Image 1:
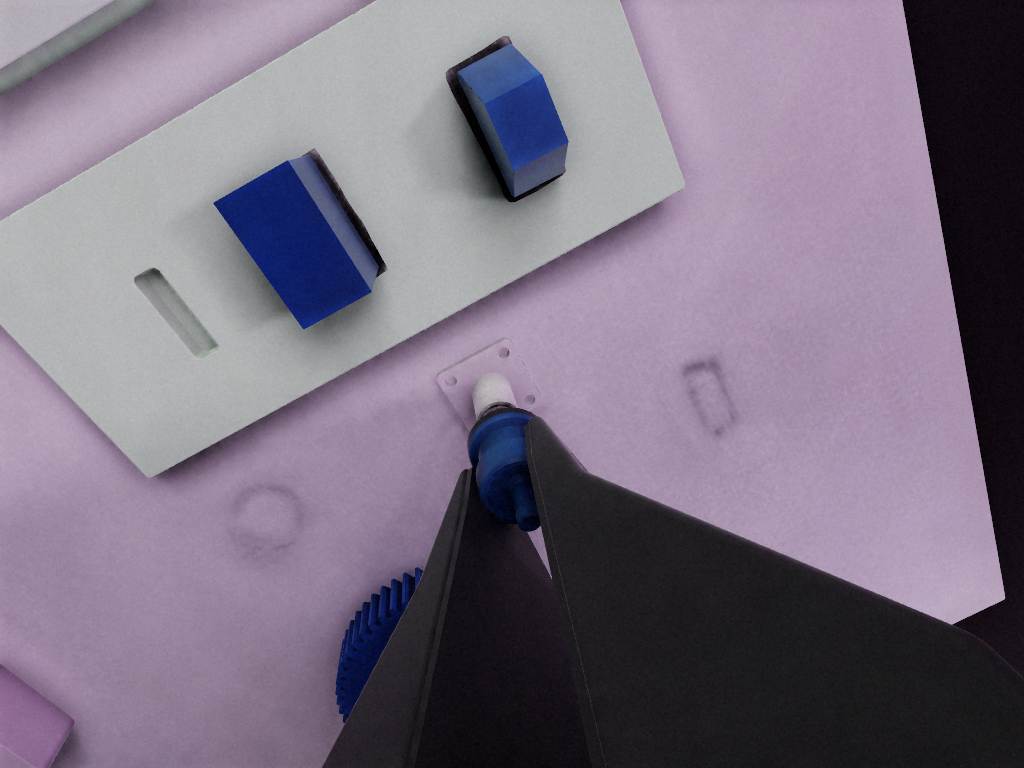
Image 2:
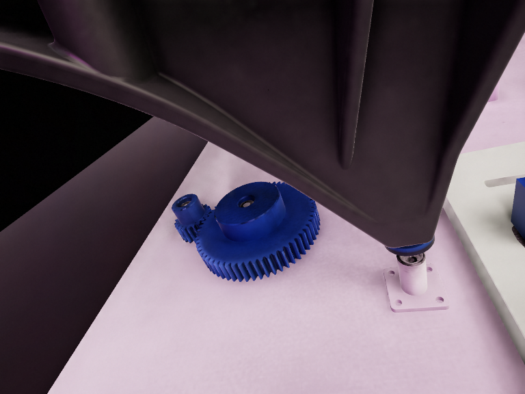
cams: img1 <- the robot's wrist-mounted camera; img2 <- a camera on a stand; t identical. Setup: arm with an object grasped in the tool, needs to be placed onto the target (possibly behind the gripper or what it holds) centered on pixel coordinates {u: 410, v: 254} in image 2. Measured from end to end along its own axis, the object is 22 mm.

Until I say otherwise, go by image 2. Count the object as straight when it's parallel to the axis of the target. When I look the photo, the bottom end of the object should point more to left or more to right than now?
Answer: left
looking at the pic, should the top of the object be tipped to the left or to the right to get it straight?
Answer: right
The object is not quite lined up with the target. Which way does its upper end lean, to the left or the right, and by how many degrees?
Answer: To the left, 5.1°
